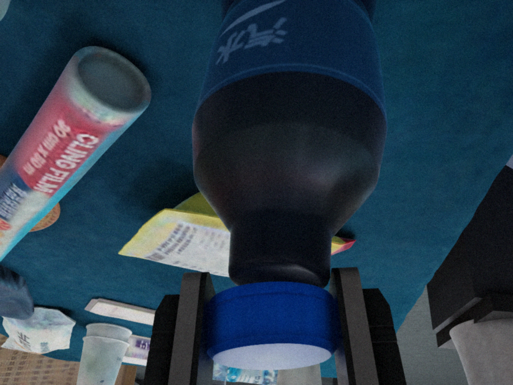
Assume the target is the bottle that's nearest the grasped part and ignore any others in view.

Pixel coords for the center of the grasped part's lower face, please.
[271, 302]
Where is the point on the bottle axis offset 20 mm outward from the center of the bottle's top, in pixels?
[274, 359]
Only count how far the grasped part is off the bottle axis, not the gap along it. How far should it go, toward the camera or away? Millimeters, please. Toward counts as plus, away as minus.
+6 mm
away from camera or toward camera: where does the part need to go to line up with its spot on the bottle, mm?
toward camera, 6 mm
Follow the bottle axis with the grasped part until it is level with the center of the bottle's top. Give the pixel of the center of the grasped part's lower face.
[271, 290]
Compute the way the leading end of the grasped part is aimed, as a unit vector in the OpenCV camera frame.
[-0.02, -0.84, 0.55]
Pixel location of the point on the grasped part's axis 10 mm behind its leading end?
[272, 339]
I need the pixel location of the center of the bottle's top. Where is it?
[278, 282]
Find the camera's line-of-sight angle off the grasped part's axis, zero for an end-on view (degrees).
70.8
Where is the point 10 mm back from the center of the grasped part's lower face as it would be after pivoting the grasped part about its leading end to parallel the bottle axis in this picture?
[269, 339]
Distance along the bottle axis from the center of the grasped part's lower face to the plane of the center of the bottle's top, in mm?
4 mm
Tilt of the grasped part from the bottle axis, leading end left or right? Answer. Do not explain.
left
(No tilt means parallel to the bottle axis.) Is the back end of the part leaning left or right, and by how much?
Right, 5.3°
